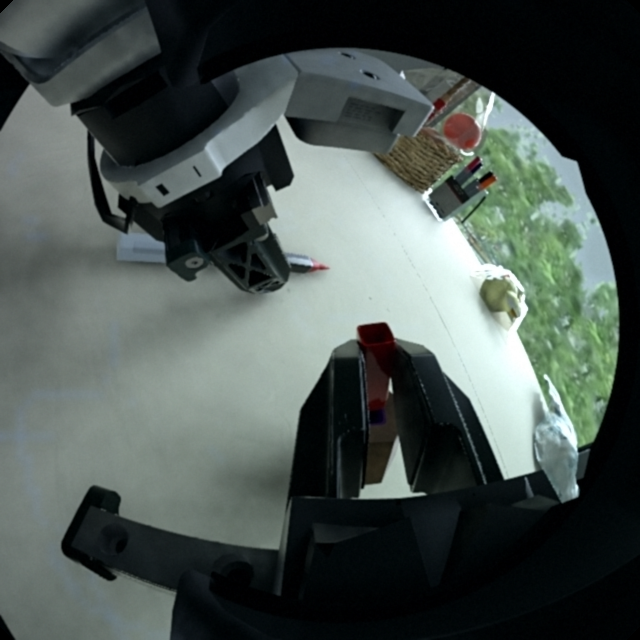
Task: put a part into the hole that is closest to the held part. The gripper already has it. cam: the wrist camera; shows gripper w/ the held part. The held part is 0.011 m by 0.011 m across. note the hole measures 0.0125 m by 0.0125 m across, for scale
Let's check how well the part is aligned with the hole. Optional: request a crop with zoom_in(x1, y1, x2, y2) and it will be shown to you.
zoom_in(270, 280, 430, 440)
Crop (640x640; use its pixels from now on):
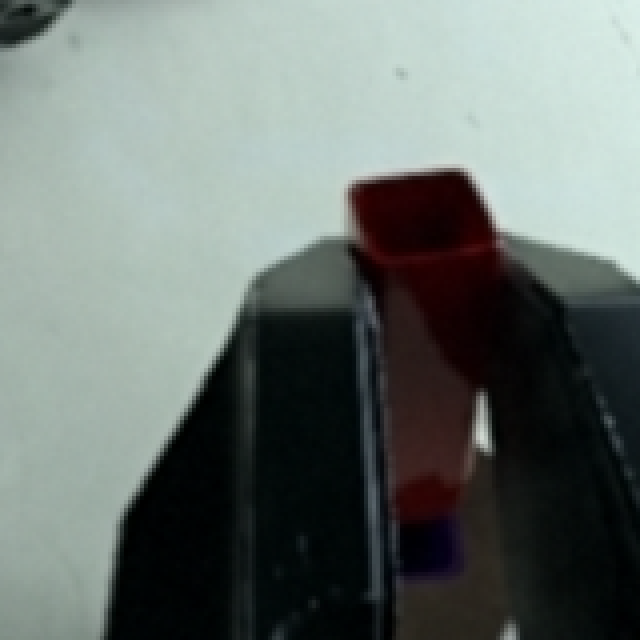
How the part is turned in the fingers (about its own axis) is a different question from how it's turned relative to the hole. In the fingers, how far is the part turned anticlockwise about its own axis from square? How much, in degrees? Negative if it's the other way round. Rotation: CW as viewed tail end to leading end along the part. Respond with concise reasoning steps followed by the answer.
Across its leading end, its midline runs from (351,494) to (450,477)
Square in the fingers, that would run from (350,487) to (451,484)
So it's rolled about 9° anticlockwise
Answer: 9
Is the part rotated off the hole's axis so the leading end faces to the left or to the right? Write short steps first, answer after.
Leading end at (401,486)
30 mm back along its center line: (419,260)
If it were straight, that would be at (434,245)
The difference has a component of 12.9 px to the left
At about 12.12 px/mm, that's 12.9 / 12.12 = 1.1 mm
Its tail end leans asin(1.1 / 30) = 2° that way, so its leading end points to the right
Answer: Right
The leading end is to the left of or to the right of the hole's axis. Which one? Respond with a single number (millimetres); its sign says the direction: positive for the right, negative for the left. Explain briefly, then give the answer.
Leading end at (401,486), hole at (389,526)
Gap along the axis ≈ 6.7 mm
Pushed straight in, it lands at (394,528)
Its miss has a component of 5.7 px to the right
Scale that way ≈ 9.73 px/mm
Offset = 5.7 / 9.73 = 0.6 mm
Answer: 0.6
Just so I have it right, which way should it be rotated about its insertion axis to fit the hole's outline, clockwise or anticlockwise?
Clockwise
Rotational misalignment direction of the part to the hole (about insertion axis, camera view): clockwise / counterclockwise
counterclockwise
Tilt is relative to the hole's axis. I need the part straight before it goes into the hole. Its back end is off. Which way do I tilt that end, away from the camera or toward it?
Away from the camera.
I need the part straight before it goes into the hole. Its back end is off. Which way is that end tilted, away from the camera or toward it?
Toward the camera.
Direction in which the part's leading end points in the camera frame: [0.06, 0.80, 0.60]
